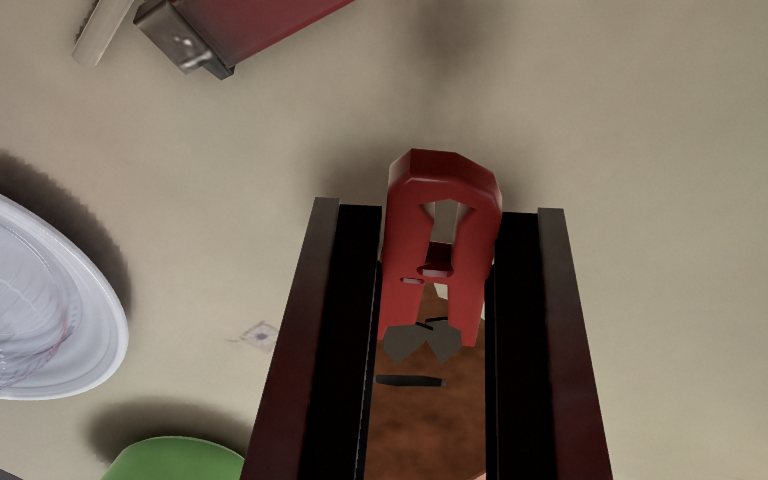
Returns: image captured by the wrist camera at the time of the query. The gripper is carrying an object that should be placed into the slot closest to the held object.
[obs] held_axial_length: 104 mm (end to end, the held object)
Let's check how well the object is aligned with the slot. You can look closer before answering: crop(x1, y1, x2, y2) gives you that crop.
crop(230, 110, 600, 480)
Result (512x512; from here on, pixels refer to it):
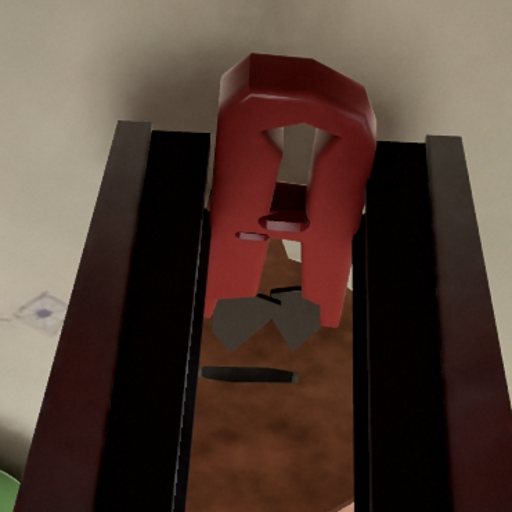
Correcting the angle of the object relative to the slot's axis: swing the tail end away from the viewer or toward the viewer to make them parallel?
Away
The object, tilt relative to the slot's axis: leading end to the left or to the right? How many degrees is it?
0°
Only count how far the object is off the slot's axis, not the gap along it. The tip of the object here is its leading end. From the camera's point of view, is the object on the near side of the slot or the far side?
The near side.
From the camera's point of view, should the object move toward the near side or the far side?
Toward the far side.
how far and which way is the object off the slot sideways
1.9 mm right
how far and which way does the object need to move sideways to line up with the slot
1.9 mm left
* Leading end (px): (261, 350)
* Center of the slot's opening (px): (247, 375)
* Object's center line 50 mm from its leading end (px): (277, 261)
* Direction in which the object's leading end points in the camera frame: [-0.01, 0.42, 0.91]
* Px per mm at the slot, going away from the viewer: 4.0
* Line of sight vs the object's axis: 16°
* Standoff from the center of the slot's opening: 17.6 mm
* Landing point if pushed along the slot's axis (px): (253, 398)
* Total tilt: 19°
